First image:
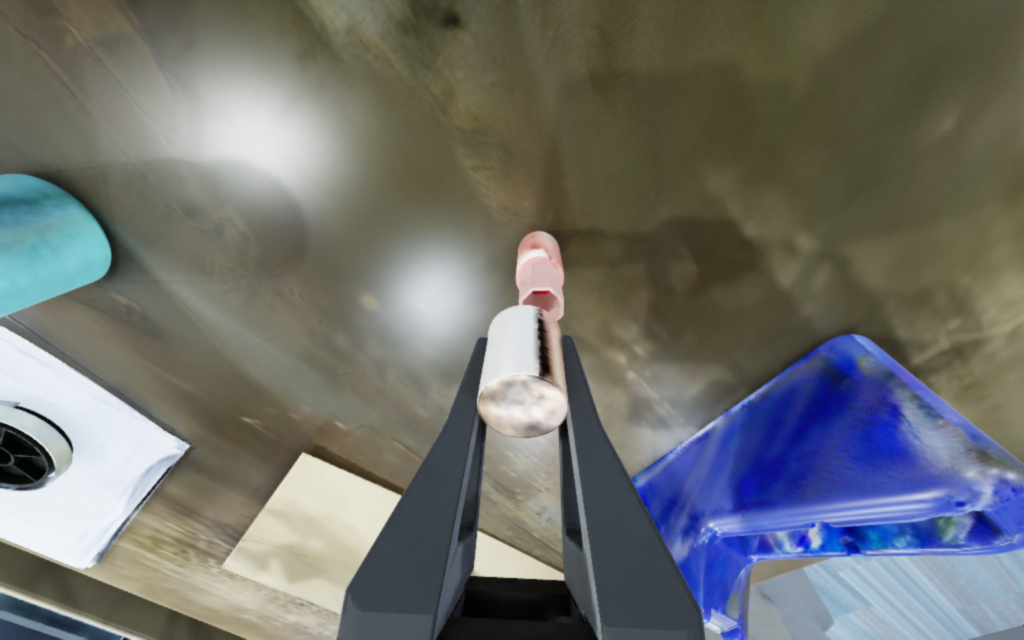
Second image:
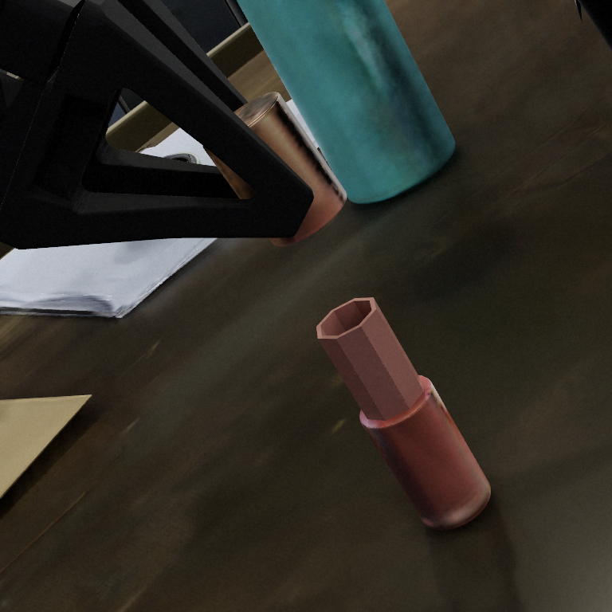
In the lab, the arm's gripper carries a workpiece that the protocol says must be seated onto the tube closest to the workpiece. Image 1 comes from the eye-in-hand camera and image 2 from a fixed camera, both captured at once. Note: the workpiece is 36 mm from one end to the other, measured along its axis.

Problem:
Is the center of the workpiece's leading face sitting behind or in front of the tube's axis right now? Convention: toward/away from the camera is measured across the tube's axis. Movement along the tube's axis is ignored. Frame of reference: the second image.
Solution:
behind
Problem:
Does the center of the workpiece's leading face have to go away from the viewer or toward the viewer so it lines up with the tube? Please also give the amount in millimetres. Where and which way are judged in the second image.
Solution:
6 mm toward
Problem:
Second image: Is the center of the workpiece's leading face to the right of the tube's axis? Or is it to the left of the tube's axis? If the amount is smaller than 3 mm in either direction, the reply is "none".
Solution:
right
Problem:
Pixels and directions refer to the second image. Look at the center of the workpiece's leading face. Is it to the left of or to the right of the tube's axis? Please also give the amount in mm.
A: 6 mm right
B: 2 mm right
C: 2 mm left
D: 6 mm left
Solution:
A
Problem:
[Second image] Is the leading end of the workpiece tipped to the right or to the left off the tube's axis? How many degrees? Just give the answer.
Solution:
4° right
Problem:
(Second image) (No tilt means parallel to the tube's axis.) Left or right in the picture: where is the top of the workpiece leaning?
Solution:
Left
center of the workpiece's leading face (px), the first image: (524, 334)
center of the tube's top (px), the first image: (541, 308)
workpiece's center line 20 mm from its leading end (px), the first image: (523, 371)
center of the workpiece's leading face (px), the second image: (309, 219)
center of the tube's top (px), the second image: (345, 317)
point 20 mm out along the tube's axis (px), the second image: (313, 263)
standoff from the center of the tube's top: 30 mm
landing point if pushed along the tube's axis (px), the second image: (357, 301)
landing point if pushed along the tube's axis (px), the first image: (525, 298)
